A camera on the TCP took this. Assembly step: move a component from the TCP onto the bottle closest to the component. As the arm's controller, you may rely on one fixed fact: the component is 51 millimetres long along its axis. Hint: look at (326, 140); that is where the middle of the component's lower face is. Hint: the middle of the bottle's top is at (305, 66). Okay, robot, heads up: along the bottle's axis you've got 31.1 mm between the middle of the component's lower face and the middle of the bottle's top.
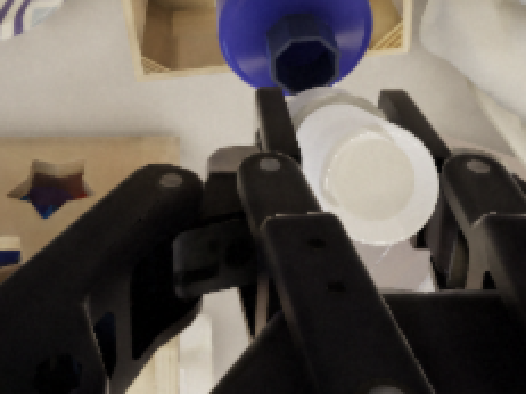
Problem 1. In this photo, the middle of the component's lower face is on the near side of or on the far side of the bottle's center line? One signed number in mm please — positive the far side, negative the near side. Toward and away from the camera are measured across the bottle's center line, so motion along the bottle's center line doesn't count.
+2.1

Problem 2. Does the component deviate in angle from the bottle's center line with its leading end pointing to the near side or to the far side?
far side

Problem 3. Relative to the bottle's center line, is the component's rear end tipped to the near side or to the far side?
near side

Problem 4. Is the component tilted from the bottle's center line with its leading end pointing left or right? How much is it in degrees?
left, 8.0°

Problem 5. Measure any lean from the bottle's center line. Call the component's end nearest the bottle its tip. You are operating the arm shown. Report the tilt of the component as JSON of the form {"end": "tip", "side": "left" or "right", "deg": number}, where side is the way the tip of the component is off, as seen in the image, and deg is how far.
{"end": "tip", "side": "left", "deg": 8.0}
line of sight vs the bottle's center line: 34.8°
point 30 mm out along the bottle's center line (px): (324, 131)
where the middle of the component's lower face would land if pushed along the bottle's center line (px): (306, 72)
